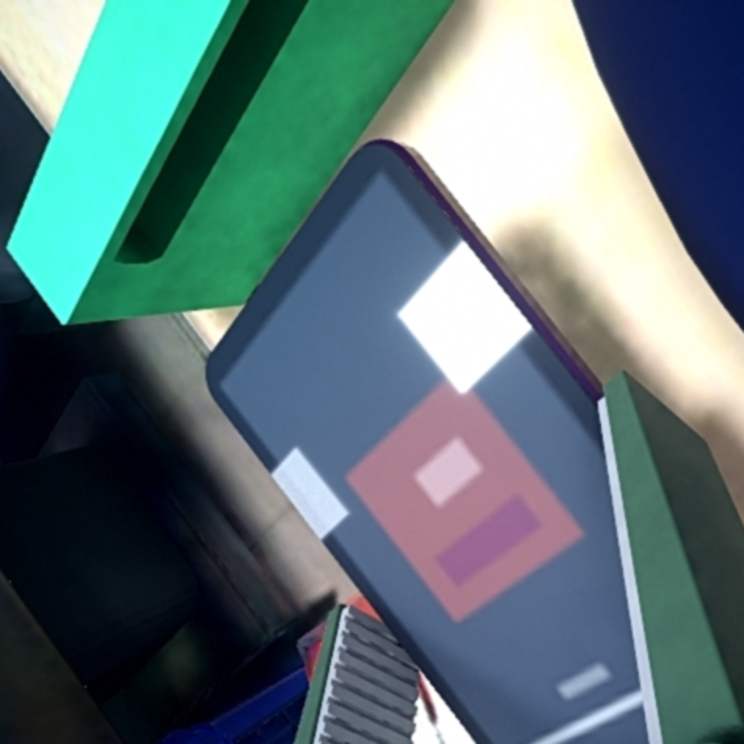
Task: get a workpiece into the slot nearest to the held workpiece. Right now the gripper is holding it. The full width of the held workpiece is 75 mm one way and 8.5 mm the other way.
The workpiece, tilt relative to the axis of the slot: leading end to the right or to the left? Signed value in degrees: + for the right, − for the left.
-1
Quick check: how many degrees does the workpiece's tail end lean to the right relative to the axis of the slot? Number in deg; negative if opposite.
1
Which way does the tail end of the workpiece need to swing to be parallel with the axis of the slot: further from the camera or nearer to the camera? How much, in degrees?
1 deg nearer
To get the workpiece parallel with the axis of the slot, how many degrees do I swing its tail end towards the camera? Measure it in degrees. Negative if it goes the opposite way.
1
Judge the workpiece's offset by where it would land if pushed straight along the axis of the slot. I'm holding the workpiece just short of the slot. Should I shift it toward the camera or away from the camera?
I should shift it away from the camera.
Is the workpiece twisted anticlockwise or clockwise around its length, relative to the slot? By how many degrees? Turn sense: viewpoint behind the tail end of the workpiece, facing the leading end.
1 deg clockwise
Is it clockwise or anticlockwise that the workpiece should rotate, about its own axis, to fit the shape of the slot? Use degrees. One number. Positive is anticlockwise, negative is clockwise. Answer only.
1
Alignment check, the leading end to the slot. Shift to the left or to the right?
right
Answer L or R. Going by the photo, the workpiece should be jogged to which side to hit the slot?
R
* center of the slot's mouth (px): [205, 135]
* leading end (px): [282, 261]
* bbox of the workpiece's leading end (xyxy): [197, 132, 384, 363]
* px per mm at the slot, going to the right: 4.5
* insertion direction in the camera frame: [-0.60, -0.80, 0.05]
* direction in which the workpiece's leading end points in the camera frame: [-0.61, -0.79, 0.04]
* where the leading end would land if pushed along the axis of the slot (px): [183, 131]
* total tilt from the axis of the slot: 1 deg
